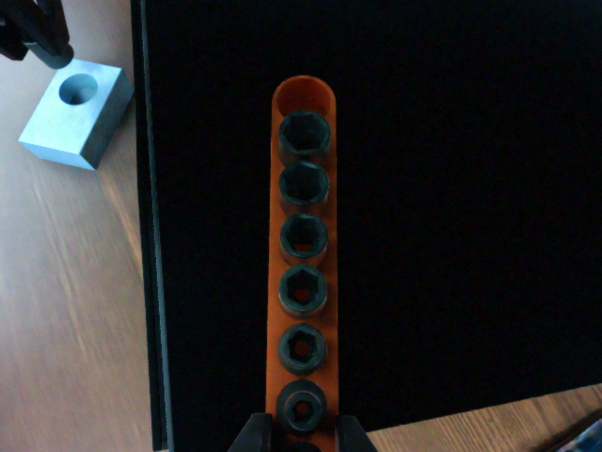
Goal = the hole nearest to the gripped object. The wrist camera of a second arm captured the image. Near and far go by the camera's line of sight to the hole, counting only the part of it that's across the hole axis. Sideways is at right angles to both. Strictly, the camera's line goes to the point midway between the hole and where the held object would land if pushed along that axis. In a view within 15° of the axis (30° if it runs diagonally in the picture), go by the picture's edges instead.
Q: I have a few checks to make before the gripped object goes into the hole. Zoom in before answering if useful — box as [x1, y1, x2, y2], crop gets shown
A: [30, 20, 130, 120]
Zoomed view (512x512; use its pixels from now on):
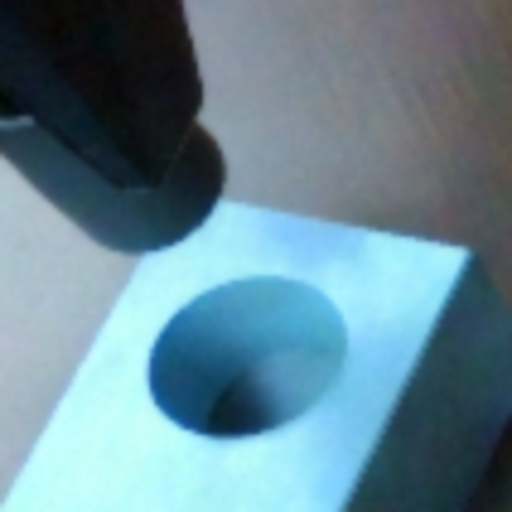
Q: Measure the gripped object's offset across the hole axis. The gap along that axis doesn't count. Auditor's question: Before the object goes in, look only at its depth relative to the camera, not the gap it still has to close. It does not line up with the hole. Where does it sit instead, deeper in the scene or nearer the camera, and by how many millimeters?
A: Deeper in the scene, 5.7 mm
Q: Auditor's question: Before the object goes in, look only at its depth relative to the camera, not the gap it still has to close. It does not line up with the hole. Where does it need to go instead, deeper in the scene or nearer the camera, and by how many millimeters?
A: Nearer the camera, 5.7 mm
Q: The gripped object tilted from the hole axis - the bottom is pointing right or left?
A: Right
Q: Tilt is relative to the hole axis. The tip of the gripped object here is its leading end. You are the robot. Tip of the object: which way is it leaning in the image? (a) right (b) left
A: a
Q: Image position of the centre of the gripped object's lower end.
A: [154, 190]
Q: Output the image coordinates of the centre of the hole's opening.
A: [247, 356]
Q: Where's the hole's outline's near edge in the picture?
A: [296, 419]
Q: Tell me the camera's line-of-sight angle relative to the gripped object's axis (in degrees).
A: 50°
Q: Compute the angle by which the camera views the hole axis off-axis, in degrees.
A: 47°
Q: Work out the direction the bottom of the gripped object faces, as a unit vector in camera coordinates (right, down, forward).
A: [0.10, 0.26, 0.96]
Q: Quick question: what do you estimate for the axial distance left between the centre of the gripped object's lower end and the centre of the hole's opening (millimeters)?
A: 17.8 mm
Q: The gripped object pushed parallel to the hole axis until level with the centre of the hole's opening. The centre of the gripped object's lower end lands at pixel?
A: [245, 309]
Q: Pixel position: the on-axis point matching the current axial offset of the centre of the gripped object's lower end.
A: [155, 238]
